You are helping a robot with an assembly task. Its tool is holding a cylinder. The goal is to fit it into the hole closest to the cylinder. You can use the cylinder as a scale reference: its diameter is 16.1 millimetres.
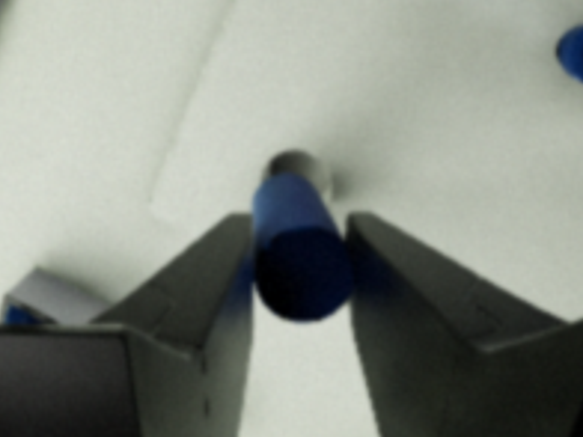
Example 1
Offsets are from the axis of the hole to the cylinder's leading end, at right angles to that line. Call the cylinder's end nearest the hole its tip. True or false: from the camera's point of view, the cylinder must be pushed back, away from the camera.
False
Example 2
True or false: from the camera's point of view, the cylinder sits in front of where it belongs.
False
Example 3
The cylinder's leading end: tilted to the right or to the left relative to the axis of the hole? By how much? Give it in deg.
Left, 7.9°
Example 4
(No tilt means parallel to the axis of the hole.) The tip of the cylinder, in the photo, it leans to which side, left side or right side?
left
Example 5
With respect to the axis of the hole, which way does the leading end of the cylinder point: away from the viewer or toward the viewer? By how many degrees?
Away, 8.7°
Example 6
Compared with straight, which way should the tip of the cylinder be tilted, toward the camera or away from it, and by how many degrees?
Toward the camera, 8.7°
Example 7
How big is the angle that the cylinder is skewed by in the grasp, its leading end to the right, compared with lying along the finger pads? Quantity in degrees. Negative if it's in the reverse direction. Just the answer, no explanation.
-0.8
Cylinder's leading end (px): (286, 207)
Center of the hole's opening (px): (296, 184)
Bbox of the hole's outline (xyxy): [261, 150, 331, 217]
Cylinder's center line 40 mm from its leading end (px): (300, 259)
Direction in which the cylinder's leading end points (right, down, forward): [-0.02, -0.26, 0.97]
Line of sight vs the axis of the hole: 17.1°
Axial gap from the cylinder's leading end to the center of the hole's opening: 7.5 mm
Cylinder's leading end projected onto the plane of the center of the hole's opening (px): (290, 197)
